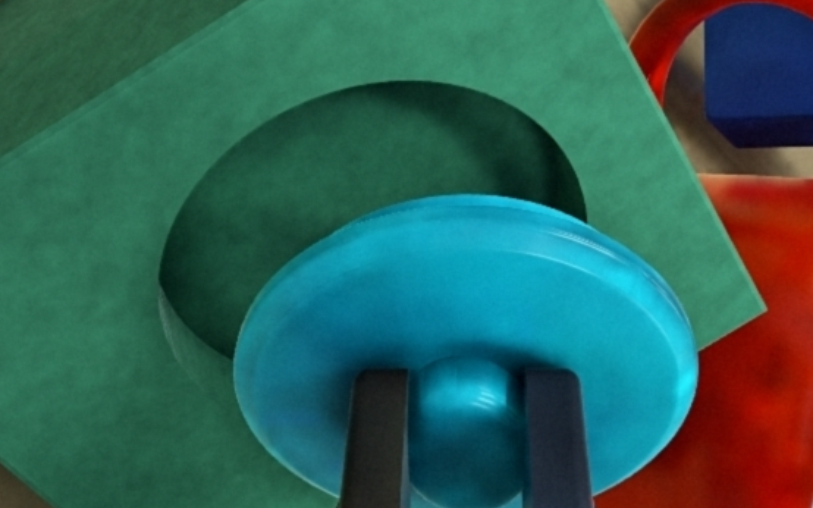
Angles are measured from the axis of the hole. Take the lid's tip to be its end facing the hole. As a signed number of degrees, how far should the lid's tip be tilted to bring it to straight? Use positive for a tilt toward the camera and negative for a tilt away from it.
-4°
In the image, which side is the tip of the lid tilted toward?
Right
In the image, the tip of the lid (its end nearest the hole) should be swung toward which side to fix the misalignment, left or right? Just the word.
left
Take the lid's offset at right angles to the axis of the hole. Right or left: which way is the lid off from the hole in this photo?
It's off to the right.
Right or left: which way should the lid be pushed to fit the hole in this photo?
It should be pushed to the left.
